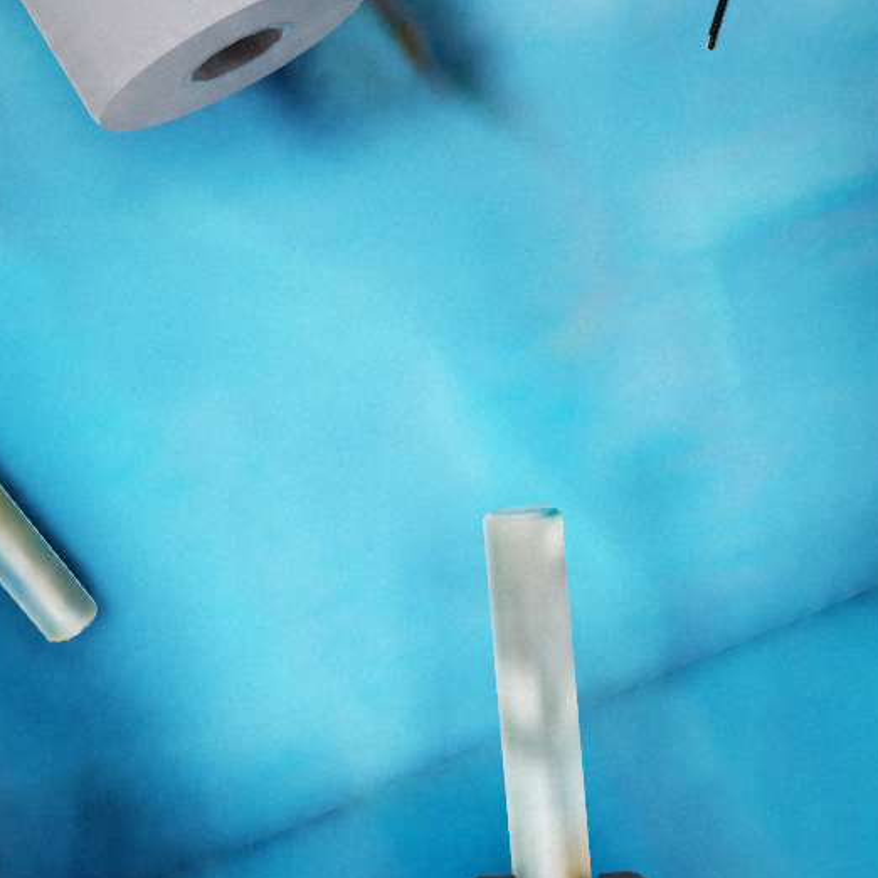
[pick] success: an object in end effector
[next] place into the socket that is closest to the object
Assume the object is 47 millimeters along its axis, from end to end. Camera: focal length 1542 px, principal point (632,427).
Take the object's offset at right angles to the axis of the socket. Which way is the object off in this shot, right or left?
It's off to the right.
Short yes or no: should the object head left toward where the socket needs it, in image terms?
Yes
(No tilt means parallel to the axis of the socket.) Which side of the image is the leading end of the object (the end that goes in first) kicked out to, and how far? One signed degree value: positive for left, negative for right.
-26°
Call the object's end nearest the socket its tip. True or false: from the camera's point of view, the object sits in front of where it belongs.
False
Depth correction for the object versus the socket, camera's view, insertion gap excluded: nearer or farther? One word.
nearer
